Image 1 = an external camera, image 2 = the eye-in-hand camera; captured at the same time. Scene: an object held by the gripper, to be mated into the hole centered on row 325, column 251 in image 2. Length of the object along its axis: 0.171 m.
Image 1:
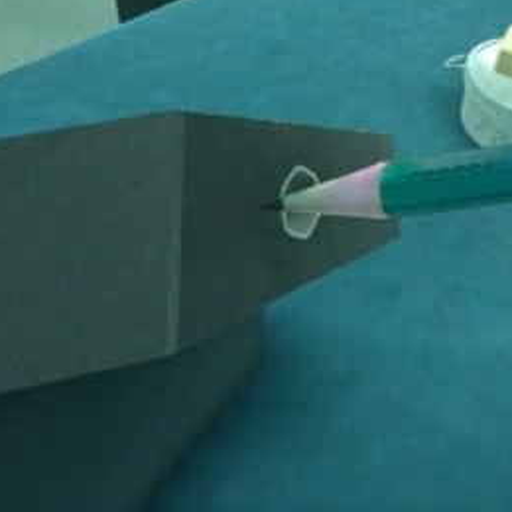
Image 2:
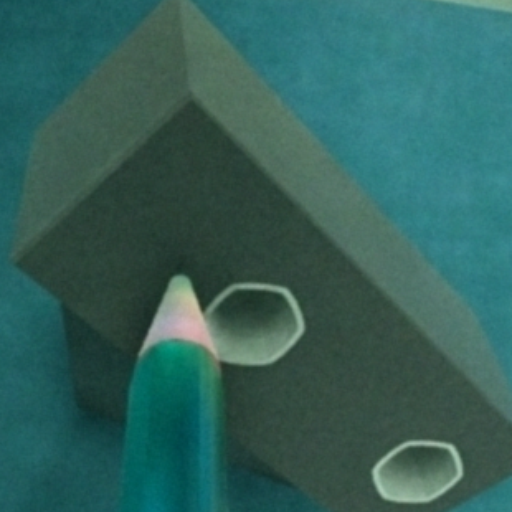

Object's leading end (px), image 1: [262, 206]
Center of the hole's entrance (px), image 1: [302, 201]
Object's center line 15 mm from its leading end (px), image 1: [386, 189]
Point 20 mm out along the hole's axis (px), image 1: [440, 175]
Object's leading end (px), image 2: [180, 265]
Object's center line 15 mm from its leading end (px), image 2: [177, 368]
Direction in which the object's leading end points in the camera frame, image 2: [0.04, -0.68, 0.74]
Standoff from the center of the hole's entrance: 1.2 mm
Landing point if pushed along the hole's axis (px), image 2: [180, 258]
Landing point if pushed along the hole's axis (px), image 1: [252, 208]

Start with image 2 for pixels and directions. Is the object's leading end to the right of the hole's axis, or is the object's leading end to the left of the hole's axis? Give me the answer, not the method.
Left

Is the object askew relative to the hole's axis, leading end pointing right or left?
Right

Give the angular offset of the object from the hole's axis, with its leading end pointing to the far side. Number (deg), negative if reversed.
-1

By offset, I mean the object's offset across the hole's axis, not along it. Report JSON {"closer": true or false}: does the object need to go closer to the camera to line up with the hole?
{"closer": false}

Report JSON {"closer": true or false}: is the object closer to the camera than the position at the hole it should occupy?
{"closer": true}

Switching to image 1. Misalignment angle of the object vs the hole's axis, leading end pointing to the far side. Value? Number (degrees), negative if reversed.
1
